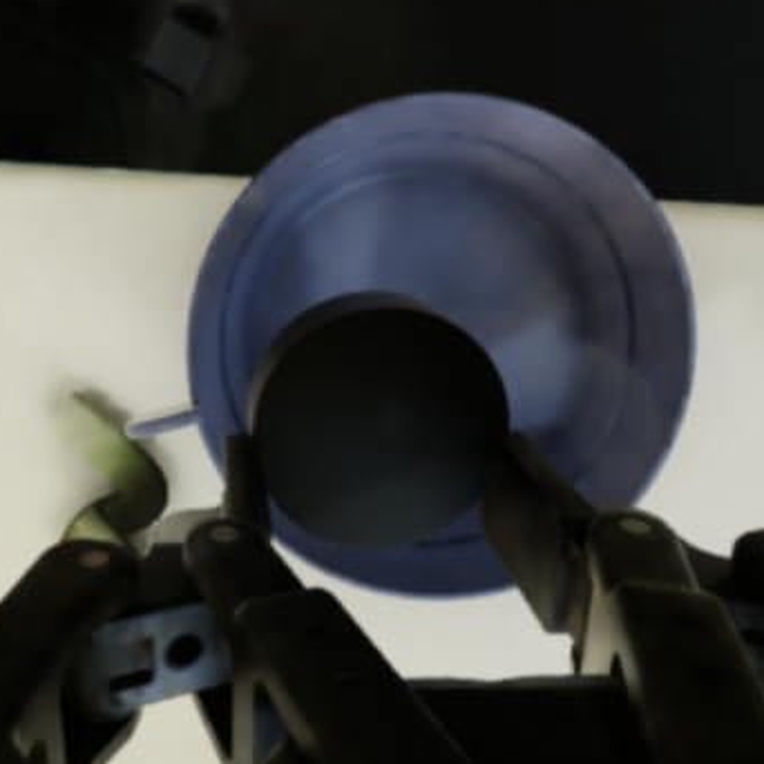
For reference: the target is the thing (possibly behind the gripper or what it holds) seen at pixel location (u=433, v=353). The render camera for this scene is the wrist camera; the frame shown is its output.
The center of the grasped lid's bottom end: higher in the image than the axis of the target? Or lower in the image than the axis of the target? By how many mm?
Lower, 10 mm

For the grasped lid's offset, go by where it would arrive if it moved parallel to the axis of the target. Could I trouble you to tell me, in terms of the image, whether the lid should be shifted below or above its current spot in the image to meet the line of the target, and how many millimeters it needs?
Above, 10 mm

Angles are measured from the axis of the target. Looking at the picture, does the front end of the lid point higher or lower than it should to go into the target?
higher

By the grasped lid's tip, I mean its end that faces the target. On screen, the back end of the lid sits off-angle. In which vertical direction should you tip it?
Up

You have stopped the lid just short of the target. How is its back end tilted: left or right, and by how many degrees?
Right, 10°
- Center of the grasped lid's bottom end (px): (366, 407)
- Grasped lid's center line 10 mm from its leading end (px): (376, 425)
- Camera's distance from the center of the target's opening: 18.4 cm
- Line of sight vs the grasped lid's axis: 23°
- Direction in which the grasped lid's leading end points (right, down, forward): [-0.05, -0.28, 0.96]
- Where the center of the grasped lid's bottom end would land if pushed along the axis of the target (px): (365, 401)
